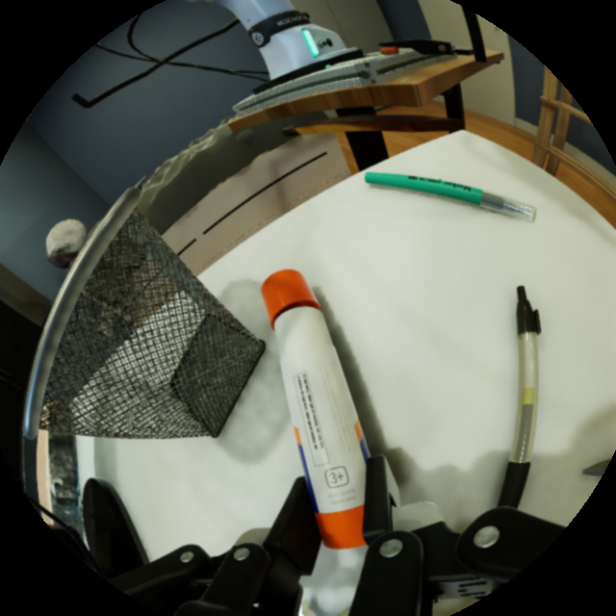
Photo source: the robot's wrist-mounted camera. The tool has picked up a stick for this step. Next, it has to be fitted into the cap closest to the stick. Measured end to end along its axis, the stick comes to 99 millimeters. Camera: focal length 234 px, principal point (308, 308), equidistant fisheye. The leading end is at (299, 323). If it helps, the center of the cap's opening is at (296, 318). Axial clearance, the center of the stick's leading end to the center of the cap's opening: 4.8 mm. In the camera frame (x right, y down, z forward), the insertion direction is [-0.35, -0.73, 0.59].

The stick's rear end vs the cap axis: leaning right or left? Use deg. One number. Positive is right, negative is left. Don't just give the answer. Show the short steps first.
Leading end at (299, 323)
50 mm back along its center line: (325, 423)
If it were straight, that would be at (340, 417)
The difference has a component of 15.9 px left
At about 2.52 px/mm, that's 15.9 / 2.52 = 6.3 mm
Its rear end leans asin(6.3 / 50) = 7° that way, so its leading end points right
Answer: -7

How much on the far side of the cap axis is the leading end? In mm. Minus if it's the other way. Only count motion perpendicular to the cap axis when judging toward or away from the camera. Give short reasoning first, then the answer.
Leading end at (299, 323), cap at (296, 318)
Gap along the axis ≈ 4.8 mm
Pushed straight in, it lands at (296, 315)
Its miss has a component of 3.2 px to the near side
Scale that way ≈ 1.14 px/mm
Offset = 3.2 / 1.14 = 2.8 mm
Answer: -2.8

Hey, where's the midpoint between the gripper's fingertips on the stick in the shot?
(348, 485)

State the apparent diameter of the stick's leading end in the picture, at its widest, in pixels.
50 px

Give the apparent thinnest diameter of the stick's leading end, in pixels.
29 px

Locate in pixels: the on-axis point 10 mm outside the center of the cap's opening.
(303, 334)

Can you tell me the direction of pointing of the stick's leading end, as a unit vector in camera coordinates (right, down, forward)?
[-0.23, -0.76, 0.61]
